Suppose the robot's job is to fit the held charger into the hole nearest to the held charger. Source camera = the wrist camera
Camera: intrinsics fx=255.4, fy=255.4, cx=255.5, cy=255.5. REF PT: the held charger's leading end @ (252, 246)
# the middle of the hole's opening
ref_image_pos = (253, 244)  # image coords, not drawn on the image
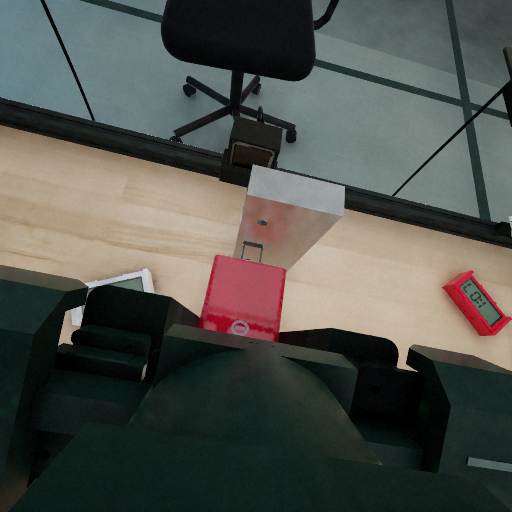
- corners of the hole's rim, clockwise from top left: (243, 240), (264, 244), (262, 248), (242, 244)
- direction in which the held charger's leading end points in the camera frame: [0.16, -0.91, 0.39]
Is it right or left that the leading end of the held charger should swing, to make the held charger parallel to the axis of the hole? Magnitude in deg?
0 degrees
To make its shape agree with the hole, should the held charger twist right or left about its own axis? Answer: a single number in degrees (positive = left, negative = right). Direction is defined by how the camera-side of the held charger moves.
0
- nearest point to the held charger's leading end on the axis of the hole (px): (252, 248)
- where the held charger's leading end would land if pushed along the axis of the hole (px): (253, 243)
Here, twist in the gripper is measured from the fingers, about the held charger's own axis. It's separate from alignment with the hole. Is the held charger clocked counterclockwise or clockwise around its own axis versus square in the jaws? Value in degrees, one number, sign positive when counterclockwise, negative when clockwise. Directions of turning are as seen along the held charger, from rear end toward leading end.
0
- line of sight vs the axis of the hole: 67 degrees
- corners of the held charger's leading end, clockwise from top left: (243, 243), (263, 247), (261, 250), (242, 246)
